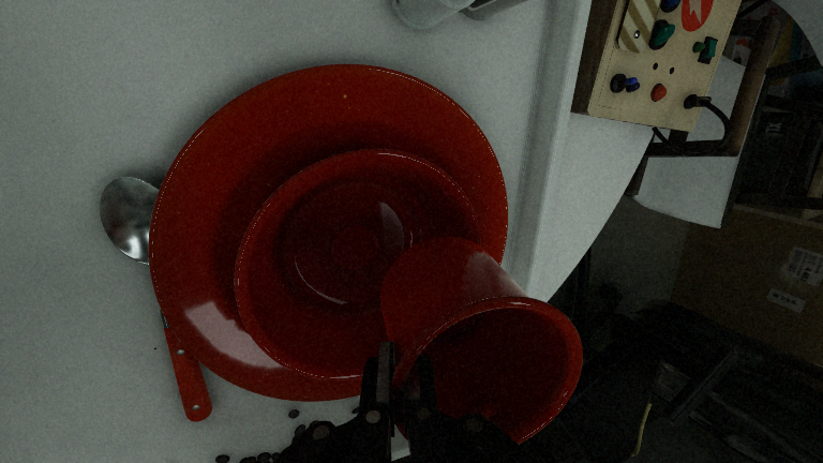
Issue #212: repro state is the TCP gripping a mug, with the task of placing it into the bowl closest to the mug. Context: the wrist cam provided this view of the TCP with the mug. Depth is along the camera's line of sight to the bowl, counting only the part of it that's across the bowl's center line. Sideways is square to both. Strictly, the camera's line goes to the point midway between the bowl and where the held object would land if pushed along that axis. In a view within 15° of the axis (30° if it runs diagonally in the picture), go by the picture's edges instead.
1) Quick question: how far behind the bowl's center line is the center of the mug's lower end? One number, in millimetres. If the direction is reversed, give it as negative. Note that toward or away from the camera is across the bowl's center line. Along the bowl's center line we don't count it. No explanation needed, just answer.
+27

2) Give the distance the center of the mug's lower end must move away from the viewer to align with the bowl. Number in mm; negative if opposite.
-27

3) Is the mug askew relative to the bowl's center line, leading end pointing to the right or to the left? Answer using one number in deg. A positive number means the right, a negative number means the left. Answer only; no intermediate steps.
+9

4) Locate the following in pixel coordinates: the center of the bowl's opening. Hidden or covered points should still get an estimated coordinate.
[374, 277]

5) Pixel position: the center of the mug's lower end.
[440, 291]

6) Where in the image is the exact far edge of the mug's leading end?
[467, 329]

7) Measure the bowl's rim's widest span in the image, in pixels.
245 px

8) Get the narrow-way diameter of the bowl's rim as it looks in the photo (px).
206 px

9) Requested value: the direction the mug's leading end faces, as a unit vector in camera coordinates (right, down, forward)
[-0.21, -0.37, 0.90]

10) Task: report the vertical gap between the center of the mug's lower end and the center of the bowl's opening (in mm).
22 mm

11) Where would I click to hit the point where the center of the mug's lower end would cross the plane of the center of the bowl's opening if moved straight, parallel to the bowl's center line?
[426, 276]

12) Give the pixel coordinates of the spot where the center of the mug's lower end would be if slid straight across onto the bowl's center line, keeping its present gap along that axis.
[384, 293]
